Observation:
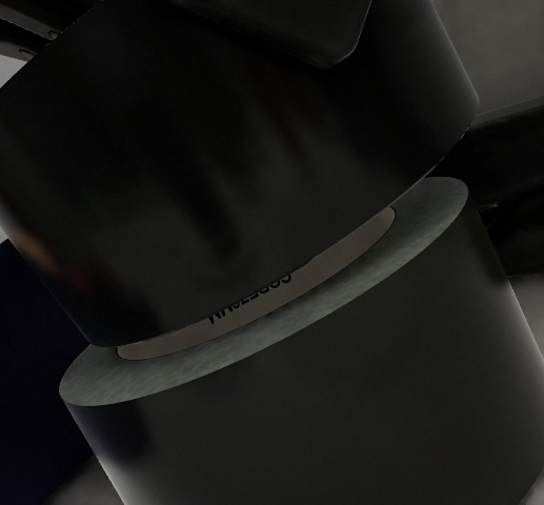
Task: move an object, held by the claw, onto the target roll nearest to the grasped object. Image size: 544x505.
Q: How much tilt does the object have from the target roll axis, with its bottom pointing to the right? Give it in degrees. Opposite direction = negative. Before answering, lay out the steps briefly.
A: Bottom at (262, 211)
50 mm back along its center line: (157, 46)
If it were straight, that would be at (175, 40)
The difference has a component of 18.5 px to the left
At about 3.96 px/mm, that's 18.5 / 3.96 = 4.7 mm
Its tail end leans asin(4.7 / 50) = 5° that way, so its bottom points to the right
Final answer: 5

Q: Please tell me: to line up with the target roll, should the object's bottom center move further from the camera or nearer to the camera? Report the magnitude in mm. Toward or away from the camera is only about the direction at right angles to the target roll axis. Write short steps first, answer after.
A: Bottom at (262, 211), target roll at (249, 274)
Gap along the axis ≈ 12.1 mm
Pushed straight on, it lands at (282, 250)
Its miss has a component of 6.2 px further from the camera
Scale that way ≈ 0.75 px/mm
Offset = 6.2 / 0.75 = 8.3 mm
Final answer: 8.3 mm nearer

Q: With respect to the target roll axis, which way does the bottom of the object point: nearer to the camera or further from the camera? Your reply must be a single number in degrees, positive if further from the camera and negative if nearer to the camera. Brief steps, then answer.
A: If it were straight, the object would be seen about 84° from end-on
It's seen about 78° from end-on
Its tail end leans 84 - 78 = 6° nearer to the camera, so its bottom points further from the camera
Final answer: 6

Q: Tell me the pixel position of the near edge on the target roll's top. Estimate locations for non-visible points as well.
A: (270, 345)

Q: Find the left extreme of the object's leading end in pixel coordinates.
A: (92, 320)

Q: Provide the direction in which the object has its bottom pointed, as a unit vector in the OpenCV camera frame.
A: [0.55, 0.81, 0.21]
